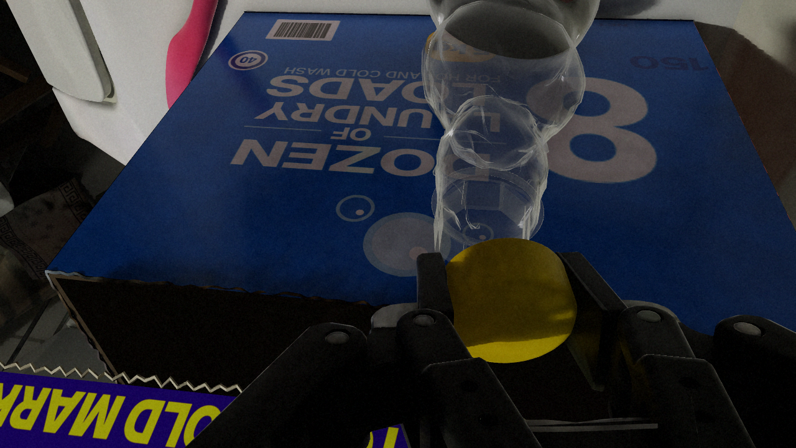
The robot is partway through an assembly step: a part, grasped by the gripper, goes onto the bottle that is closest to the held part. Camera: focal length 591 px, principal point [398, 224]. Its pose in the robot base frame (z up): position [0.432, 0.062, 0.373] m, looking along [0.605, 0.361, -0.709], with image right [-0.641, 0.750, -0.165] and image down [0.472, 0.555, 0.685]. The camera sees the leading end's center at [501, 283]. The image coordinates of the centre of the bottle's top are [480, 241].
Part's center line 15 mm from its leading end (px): [511, 324]
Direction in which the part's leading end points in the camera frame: [-0.03, -0.65, 0.76]
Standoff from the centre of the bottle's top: 16.8 mm
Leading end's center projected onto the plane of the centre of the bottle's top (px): [504, 240]

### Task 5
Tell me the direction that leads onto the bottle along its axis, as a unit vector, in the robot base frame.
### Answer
[0.00, 0.00, -1.00]

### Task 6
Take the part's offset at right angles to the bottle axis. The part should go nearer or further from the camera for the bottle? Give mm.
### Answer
Further, 1.0 mm.

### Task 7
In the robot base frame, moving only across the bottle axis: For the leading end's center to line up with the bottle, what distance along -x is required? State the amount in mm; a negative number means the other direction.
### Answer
-5.5

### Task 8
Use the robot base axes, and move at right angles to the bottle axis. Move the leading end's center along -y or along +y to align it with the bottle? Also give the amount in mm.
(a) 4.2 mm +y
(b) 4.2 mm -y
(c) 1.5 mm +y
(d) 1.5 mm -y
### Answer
b

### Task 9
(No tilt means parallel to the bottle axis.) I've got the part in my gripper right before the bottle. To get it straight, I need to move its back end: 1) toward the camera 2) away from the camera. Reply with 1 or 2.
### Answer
2

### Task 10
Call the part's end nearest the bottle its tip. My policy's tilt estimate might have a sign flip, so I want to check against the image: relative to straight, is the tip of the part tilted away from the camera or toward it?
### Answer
The tip is tilted away from the camera.

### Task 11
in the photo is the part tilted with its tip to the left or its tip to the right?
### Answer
left

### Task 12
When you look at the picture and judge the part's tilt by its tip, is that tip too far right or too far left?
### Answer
The tip is too far left.

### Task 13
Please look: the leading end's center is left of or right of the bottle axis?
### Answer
Right

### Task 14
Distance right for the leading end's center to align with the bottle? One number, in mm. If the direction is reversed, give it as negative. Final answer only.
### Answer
-6.9
